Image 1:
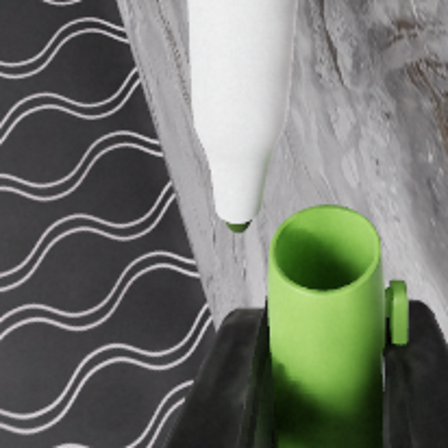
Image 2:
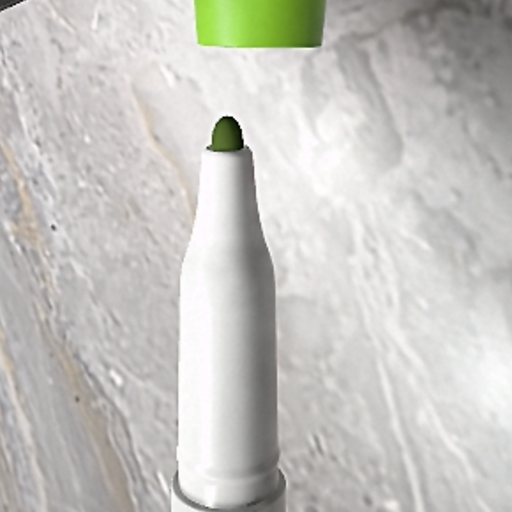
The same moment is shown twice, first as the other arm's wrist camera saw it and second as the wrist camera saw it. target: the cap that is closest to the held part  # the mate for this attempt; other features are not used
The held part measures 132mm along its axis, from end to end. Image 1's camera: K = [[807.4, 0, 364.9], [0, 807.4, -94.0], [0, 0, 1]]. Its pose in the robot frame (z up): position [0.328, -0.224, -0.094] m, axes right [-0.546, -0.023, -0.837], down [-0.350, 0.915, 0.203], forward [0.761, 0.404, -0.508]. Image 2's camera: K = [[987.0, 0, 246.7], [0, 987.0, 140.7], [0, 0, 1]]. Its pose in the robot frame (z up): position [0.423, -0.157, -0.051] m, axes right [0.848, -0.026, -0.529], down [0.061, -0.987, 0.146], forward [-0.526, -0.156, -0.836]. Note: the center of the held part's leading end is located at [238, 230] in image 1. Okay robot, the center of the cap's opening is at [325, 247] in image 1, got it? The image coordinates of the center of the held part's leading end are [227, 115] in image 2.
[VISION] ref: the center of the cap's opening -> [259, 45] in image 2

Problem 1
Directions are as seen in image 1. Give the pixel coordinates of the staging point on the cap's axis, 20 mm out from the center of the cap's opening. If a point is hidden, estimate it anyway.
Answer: [320, 81]
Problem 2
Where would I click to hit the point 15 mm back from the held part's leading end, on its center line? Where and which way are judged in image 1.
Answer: [241, 98]
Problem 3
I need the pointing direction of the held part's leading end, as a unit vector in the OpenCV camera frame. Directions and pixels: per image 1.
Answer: [-0.08, 0.90, 0.43]
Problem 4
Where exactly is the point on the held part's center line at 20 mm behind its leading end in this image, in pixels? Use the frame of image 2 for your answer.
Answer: [228, 348]
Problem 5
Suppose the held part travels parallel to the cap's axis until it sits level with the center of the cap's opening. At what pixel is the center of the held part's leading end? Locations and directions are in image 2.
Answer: [228, 48]
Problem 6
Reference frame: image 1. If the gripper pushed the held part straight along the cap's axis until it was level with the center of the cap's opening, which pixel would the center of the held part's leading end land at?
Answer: [242, 271]
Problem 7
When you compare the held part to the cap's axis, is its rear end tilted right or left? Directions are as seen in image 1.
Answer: right
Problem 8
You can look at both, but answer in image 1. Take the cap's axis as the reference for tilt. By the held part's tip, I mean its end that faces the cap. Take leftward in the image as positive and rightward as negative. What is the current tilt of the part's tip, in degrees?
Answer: 5°
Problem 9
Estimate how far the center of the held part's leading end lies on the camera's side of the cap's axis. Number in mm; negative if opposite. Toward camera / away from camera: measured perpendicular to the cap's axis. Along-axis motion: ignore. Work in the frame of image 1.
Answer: 1.6
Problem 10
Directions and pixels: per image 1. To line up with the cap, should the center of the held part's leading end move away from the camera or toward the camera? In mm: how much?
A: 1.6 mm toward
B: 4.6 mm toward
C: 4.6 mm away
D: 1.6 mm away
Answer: D
